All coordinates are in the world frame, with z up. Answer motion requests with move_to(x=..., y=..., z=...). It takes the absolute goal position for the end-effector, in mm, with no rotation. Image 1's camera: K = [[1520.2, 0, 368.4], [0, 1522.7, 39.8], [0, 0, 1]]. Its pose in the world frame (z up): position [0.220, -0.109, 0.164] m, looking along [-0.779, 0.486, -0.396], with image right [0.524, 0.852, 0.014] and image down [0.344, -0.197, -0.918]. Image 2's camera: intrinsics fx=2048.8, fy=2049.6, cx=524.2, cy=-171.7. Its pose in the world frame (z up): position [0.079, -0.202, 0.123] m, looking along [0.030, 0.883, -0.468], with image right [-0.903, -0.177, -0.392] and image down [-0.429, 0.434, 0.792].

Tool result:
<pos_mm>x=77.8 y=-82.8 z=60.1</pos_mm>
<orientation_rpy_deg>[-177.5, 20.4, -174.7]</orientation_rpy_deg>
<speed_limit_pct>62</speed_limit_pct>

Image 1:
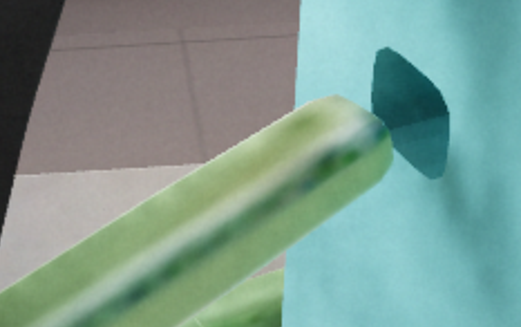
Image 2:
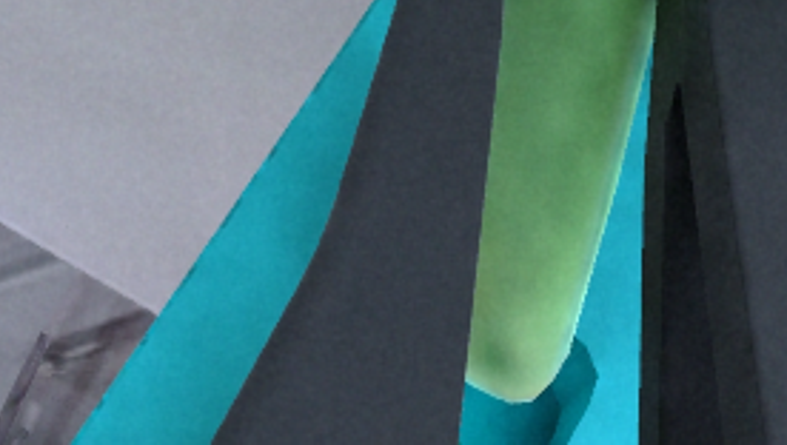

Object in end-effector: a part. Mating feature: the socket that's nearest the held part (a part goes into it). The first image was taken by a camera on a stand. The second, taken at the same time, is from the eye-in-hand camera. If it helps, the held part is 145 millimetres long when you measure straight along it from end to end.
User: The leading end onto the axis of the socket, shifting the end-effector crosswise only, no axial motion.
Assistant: move_to(x=76.3, y=-82.8, z=59.7)
